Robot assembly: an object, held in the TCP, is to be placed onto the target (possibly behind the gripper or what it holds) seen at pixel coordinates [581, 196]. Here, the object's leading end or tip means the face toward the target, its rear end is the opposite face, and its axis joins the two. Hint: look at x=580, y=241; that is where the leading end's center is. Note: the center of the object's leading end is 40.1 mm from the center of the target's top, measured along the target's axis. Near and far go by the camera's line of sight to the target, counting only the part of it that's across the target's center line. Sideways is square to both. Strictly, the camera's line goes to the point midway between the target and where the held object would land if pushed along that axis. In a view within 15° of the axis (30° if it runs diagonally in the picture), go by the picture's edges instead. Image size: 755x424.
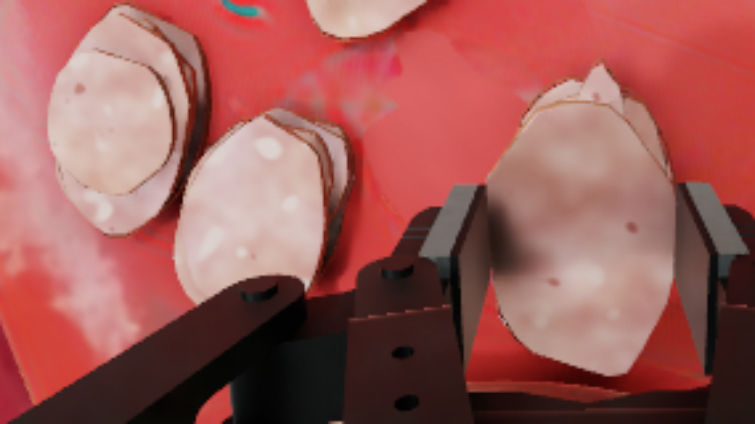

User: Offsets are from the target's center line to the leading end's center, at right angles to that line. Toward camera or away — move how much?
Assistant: 2.0 mm away from the camera.
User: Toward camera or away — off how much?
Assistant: 2.0 mm toward the camera.
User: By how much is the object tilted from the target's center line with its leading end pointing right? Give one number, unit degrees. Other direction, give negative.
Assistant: -9.8
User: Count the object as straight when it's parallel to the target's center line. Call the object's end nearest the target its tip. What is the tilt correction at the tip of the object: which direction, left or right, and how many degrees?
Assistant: Right, 9.8°
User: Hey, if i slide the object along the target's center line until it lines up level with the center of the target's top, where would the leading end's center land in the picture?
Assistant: x=597, y=194
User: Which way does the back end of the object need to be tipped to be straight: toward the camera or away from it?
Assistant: The back end needs to be tipped toward the camera.
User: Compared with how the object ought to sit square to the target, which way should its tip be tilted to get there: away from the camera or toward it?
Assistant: Away from the camera
